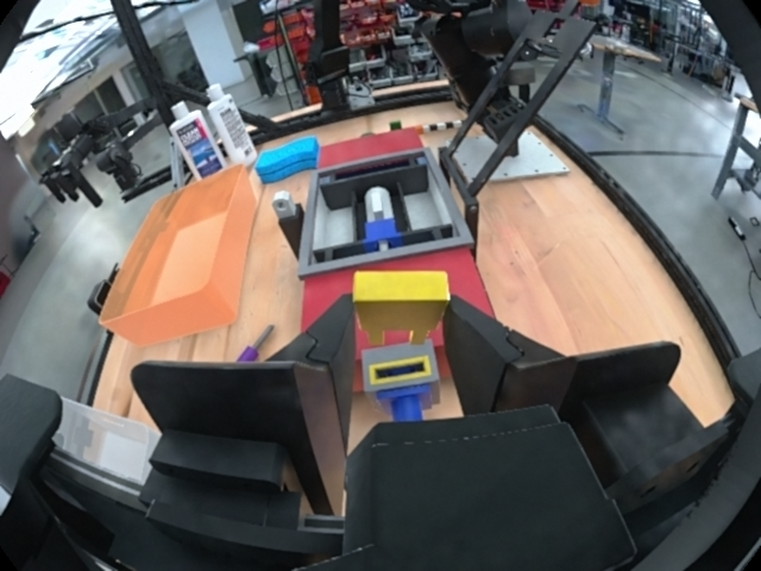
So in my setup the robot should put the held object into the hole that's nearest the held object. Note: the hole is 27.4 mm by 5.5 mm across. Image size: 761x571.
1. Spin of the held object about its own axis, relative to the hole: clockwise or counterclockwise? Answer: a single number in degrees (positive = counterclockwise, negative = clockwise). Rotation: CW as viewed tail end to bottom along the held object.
-6.9
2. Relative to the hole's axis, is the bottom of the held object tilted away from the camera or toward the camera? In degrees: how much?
Away, 12.9°
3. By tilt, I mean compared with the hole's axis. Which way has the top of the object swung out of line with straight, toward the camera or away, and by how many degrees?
Toward the camera, 12.9°
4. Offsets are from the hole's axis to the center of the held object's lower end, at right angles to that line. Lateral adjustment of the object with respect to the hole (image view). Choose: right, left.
Left
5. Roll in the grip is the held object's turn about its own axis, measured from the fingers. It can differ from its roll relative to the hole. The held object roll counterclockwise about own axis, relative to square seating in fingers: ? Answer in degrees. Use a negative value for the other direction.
-2.0
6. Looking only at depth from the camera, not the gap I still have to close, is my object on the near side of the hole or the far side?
It's on the far side.
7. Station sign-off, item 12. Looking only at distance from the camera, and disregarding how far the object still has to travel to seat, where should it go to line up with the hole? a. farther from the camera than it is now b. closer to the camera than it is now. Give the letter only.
b
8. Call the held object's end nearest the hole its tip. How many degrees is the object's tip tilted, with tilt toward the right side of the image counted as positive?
-5.9°
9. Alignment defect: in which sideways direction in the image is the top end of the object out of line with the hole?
Right
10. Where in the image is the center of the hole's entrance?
(399, 370)
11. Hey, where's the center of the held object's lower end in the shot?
(396, 343)
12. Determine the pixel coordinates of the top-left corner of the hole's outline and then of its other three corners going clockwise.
(374, 368), (423, 360), (425, 371), (375, 379)
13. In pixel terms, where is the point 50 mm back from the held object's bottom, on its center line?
(400, 300)
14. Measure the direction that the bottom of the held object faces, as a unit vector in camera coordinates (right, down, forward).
[0.02, 0.47, 0.88]
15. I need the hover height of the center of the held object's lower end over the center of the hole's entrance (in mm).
28.0 mm
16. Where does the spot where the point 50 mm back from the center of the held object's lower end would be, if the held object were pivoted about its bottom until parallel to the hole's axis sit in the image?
(377, 278)
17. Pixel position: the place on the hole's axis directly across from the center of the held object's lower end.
(392, 347)
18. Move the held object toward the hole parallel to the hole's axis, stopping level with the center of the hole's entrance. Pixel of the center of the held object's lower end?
(403, 366)
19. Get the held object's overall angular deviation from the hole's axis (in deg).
14.2°
